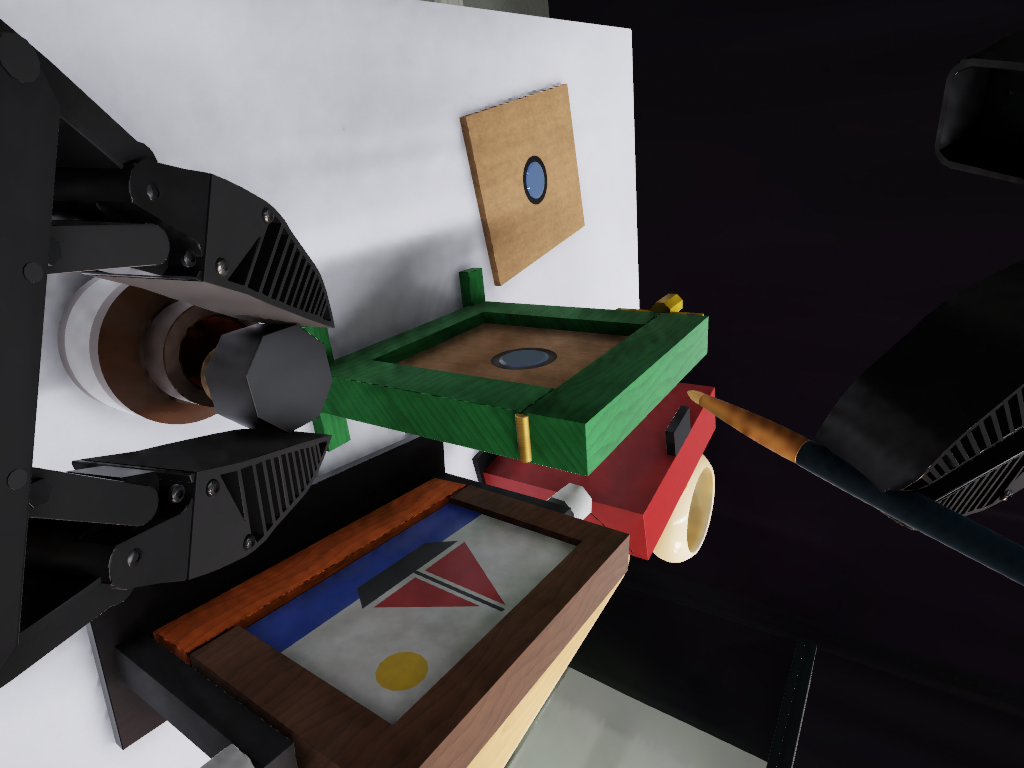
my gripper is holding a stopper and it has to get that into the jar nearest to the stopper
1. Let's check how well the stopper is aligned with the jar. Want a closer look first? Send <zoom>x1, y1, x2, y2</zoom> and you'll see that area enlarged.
<zoom>160, 280, 330, 450</zoom>
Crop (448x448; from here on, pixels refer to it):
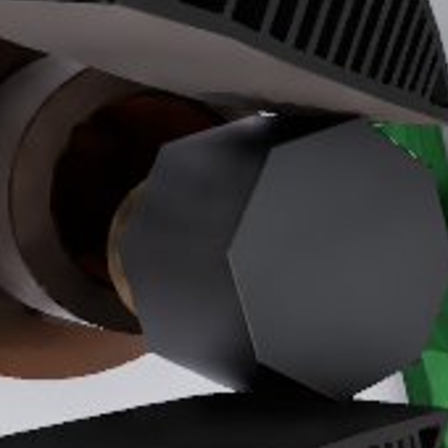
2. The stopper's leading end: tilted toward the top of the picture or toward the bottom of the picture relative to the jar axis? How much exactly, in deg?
down, 6°
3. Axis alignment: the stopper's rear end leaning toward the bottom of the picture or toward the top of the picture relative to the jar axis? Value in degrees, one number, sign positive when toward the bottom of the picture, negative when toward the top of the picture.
-6
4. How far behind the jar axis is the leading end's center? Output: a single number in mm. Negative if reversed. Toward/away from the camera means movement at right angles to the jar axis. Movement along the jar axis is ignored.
3
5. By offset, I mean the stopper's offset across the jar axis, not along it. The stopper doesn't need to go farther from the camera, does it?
No, it doesn't.
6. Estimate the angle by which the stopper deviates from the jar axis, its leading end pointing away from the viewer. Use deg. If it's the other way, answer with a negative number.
-5
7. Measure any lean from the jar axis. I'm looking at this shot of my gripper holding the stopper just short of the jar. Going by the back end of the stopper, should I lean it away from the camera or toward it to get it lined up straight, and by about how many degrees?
Toward the camera, 5°
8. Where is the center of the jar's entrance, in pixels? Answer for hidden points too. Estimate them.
x=156, y=194
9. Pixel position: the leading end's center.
x=180, y=250
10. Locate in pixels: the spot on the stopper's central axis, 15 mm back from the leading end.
x=265, y=254
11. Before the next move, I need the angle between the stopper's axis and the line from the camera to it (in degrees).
36°
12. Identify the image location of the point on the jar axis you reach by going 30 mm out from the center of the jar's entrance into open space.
x=309, y=222
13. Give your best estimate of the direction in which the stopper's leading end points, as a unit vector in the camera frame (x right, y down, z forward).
[-0.88, -0.04, 0.46]
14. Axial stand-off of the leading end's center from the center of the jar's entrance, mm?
3 mm
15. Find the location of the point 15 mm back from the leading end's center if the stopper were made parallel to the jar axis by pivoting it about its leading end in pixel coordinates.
x=254, y=265
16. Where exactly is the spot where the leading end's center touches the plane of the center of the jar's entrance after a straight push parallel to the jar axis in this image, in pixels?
x=167, y=247
